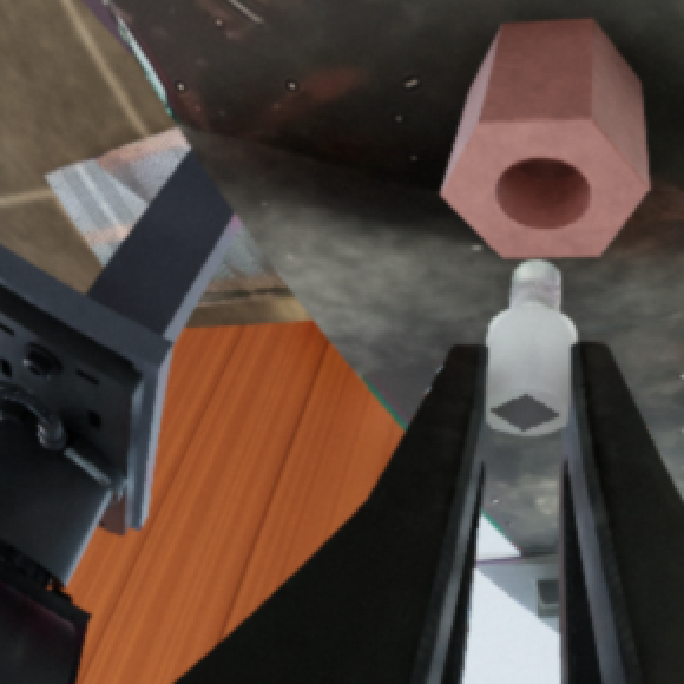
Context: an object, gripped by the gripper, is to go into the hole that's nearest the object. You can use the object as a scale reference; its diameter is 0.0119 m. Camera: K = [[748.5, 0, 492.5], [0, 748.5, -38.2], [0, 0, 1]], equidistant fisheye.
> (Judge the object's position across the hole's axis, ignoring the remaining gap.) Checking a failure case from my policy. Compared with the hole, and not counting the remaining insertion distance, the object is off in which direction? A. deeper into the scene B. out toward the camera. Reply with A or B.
B

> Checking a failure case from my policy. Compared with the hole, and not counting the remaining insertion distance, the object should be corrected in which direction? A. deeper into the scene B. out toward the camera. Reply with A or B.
A

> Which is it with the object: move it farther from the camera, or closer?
Move it farther from the camera, 6.0 mm.
